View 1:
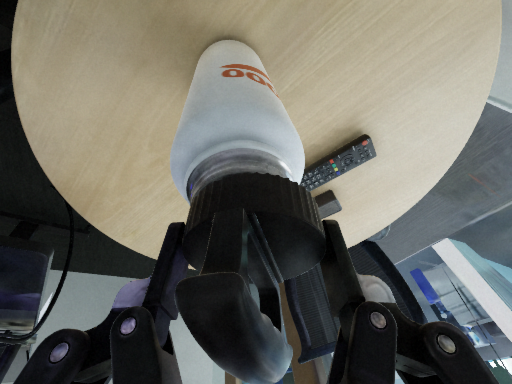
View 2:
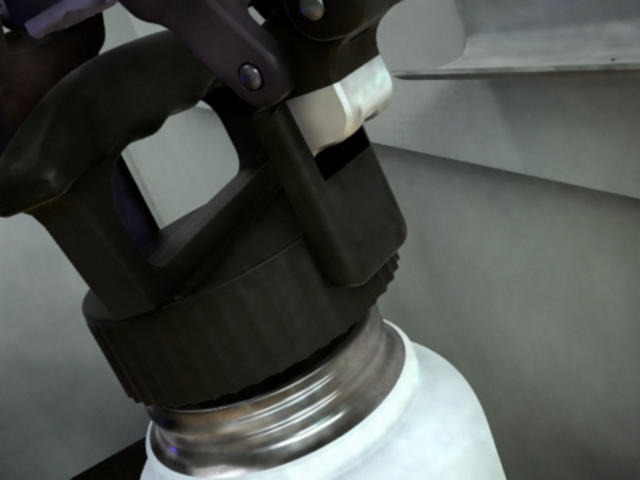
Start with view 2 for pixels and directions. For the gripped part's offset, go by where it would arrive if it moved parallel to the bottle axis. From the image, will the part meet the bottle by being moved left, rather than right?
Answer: Yes
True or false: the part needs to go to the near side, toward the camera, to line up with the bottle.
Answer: False
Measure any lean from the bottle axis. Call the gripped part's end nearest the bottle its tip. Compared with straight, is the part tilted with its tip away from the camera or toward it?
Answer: It's tilted with its tip toward the camera.
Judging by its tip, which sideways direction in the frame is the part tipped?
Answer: Right
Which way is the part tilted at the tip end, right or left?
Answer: Right
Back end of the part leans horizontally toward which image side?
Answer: Left
